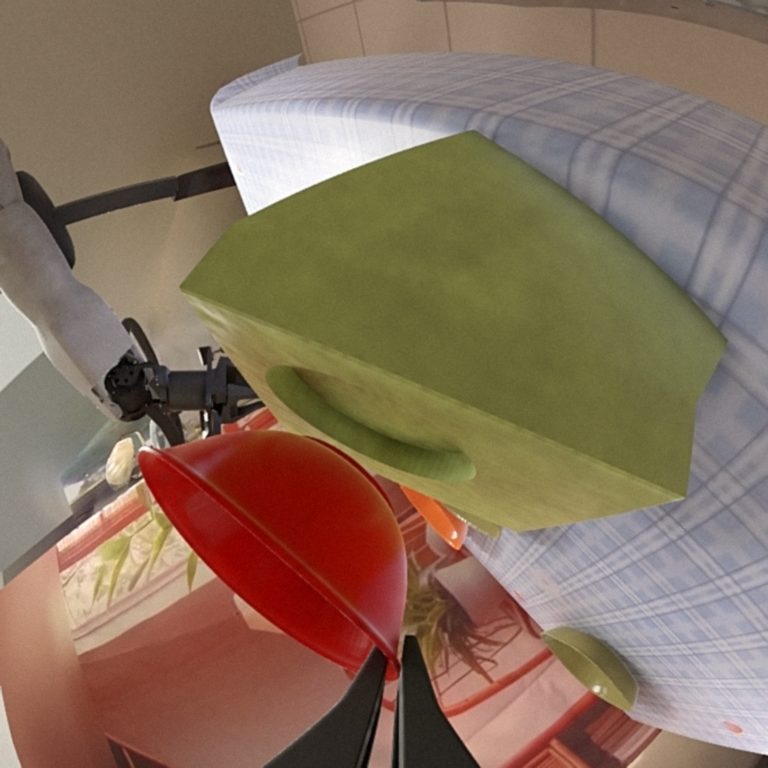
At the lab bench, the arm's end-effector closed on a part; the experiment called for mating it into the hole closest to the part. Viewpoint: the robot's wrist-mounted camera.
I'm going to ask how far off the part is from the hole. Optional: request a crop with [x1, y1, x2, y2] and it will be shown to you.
[210, 290, 550, 630]
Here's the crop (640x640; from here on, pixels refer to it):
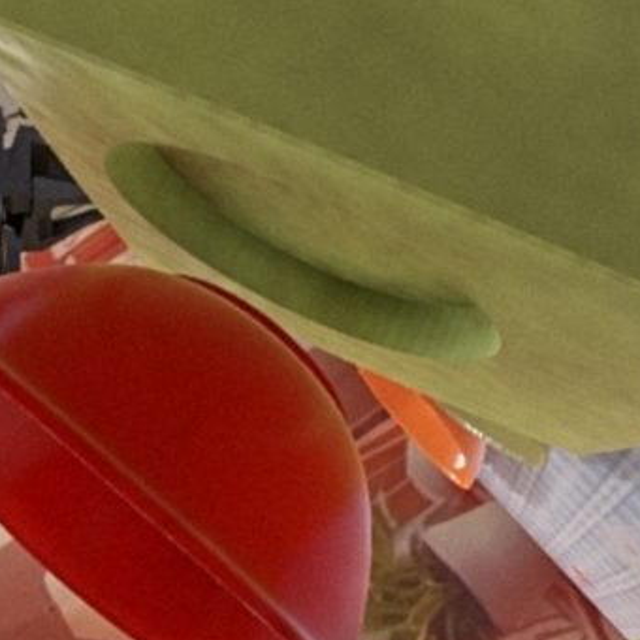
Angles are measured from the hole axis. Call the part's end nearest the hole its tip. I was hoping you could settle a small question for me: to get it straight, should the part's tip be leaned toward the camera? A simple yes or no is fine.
Yes
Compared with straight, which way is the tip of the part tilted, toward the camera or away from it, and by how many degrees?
Away from the camera, 24.5°
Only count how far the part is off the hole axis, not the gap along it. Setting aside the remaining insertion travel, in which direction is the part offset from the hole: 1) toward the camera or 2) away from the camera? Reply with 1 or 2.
2
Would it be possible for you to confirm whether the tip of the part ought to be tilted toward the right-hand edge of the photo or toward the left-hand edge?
It ought to be tilted toward the left-hand edge.
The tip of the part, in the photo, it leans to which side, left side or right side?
right
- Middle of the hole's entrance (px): [293, 268]
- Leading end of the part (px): [233, 380]
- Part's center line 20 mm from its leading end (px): [172, 448]
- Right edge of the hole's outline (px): [483, 360]
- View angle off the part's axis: 62.7°
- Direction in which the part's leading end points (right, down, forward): [0.51, -0.50, 0.70]
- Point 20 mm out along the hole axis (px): [244, 366]
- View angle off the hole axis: 76.2°
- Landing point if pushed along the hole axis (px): [279, 288]
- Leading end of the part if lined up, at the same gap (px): [239, 375]
